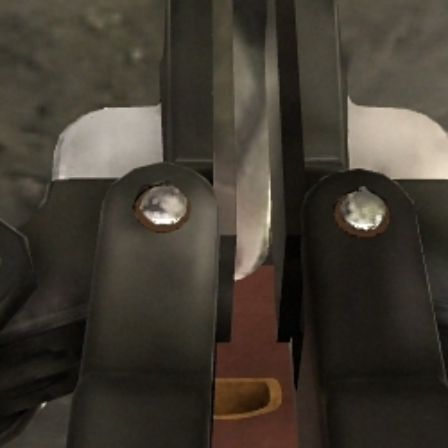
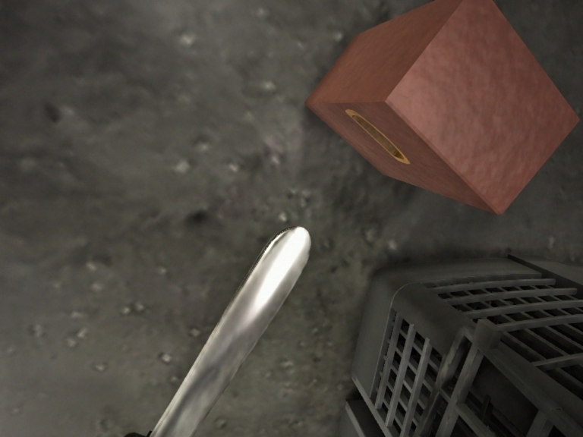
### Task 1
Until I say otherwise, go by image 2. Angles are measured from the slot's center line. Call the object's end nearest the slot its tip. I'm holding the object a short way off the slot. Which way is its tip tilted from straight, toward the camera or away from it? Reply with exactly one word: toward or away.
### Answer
away

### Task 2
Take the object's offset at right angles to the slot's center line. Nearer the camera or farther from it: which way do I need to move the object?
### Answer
Nearer the camera.

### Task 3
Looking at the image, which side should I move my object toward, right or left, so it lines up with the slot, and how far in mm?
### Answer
Right, 1.0 mm

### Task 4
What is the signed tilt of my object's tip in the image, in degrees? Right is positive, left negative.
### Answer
-5°

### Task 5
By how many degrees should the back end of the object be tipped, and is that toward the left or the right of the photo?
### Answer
5°, toward the left.
